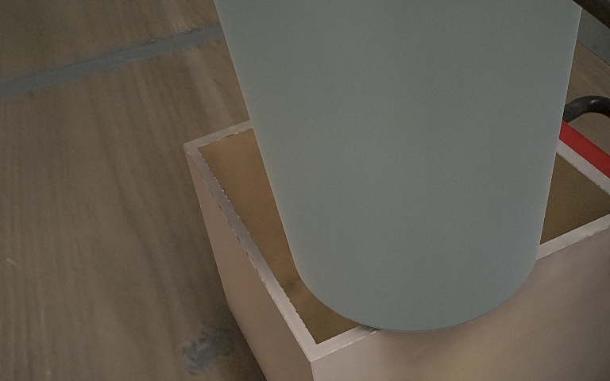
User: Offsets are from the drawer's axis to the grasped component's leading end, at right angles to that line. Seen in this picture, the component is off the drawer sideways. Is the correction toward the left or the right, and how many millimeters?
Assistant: Toward the left, 5.8 mm
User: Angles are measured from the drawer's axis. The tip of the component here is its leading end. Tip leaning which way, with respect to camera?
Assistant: Away from the camera.
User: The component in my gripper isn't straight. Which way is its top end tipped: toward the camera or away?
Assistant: Toward the camera.
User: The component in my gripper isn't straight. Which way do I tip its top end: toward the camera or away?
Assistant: Away from the camera.
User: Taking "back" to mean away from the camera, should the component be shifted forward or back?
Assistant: back
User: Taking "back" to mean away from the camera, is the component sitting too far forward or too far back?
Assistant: too far forward
